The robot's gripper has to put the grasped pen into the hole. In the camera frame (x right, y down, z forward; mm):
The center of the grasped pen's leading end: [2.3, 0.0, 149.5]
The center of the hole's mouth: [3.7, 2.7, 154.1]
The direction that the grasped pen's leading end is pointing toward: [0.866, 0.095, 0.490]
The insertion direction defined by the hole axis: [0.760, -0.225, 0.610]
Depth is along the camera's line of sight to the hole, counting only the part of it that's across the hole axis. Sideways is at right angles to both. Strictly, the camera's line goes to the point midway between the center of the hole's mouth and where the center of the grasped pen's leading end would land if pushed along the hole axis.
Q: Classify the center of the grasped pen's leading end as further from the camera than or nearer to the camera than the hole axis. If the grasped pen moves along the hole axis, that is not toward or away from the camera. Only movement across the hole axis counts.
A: nearer

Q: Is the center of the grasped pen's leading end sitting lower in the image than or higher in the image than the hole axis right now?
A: higher

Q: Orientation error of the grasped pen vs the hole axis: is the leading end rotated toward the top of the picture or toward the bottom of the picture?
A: down

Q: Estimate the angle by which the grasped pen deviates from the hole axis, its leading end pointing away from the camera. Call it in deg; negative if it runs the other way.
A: -6
